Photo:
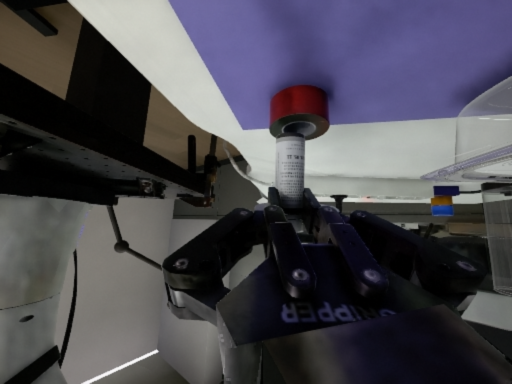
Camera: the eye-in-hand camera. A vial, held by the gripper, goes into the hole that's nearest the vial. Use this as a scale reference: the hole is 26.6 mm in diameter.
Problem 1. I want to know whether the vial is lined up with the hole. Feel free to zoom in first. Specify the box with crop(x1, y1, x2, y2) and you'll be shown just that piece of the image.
crop(200, 100, 370, 270)
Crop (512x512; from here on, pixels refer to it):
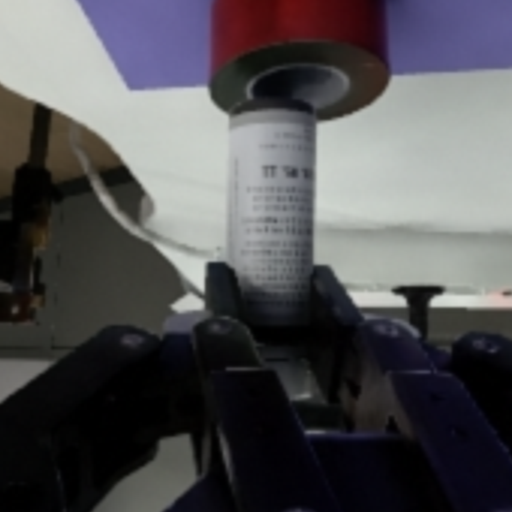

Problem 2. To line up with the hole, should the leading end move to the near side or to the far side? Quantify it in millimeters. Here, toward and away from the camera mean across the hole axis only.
far side, 11.4 mm

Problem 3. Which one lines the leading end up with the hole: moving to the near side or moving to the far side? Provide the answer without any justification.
far side

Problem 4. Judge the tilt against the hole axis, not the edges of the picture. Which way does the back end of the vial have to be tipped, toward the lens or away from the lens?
Toward the lens

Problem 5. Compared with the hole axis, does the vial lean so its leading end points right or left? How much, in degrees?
right, 1°

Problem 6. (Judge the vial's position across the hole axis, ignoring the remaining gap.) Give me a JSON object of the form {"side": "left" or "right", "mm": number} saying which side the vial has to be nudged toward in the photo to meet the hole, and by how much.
{"side": "right", "mm": 6.8}

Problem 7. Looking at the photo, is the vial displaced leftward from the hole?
Yes

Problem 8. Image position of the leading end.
(272, 107)

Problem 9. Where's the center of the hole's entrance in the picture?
(297, 90)

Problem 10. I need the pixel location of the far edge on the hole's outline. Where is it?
(296, 110)

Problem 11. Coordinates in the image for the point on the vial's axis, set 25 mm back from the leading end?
(270, 198)

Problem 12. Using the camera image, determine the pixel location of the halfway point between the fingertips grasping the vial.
(264, 296)

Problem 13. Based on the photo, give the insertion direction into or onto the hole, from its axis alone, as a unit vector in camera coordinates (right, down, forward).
[0.04, -0.99, 0.16]

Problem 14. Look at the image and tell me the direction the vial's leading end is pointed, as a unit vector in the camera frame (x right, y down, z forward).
[0.02, -1.00, -0.01]

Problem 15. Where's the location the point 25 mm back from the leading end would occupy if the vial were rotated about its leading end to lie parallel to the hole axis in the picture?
(271, 195)

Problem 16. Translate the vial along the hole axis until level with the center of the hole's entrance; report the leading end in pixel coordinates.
(272, 72)
